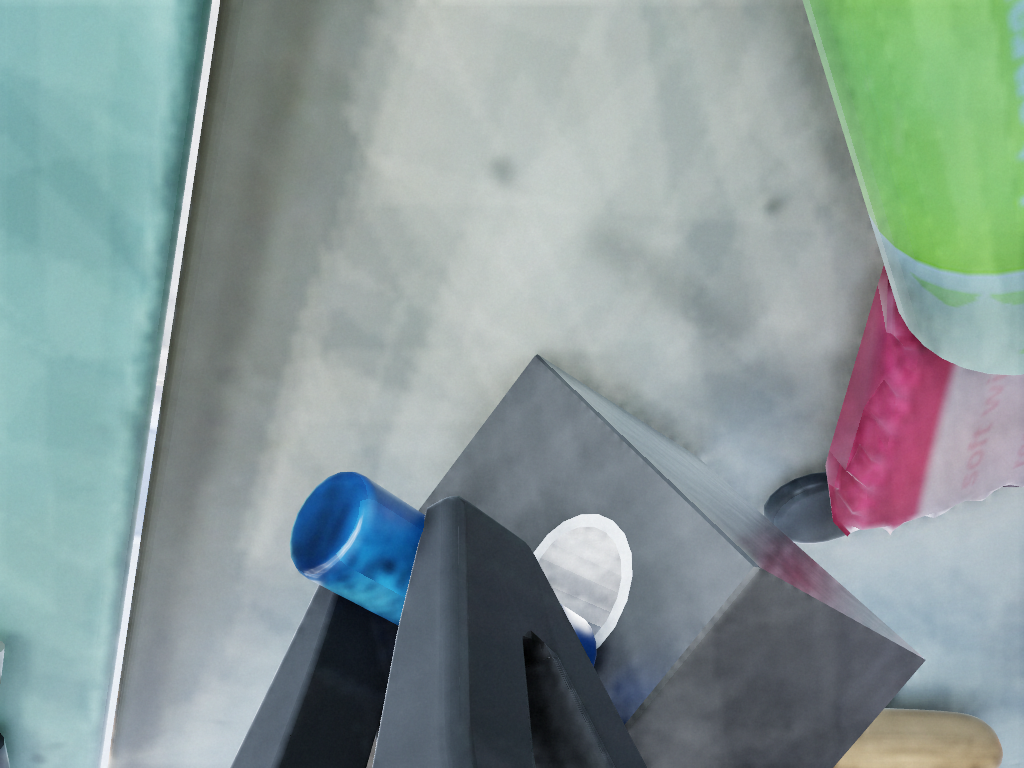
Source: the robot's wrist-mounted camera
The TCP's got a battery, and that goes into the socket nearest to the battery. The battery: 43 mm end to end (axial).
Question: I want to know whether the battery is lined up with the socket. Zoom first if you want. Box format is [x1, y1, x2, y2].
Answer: [250, 238, 780, 768]
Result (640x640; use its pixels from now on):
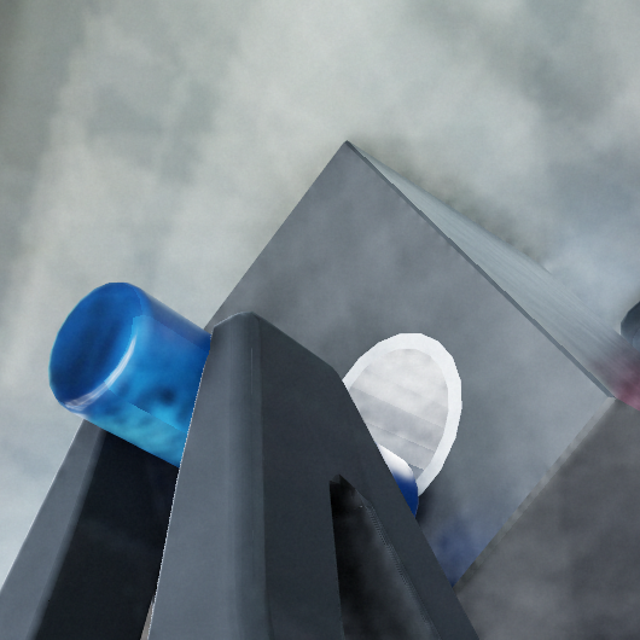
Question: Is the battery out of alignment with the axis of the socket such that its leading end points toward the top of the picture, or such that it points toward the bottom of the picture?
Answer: Down
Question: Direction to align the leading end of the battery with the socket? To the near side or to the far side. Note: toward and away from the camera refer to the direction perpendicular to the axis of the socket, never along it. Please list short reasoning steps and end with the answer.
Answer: Leading end at (379, 509), socket at (388, 422)
Gap along the axis ≈ 2.0 mm
Pushed straight in, it lands at (392, 514)
Its miss has a component of 35.4 px to the near side
Scale that way ≈ 7.18 px/mm
Offset = 35.4 / 7.18 = 4.9 mm
=> Far side
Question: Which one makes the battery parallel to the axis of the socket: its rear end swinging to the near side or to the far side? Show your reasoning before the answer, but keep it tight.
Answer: If it were straight, the battery would be seen about 43° from end-on
It's seen about 36° from end-on
Its rear end leans 43 - 36 = 7° to the near side, so its leading end points to the far side
=> Far side
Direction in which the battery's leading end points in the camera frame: [0.55, 0.48, 0.68]
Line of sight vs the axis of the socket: 44°
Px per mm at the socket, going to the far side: 6.9
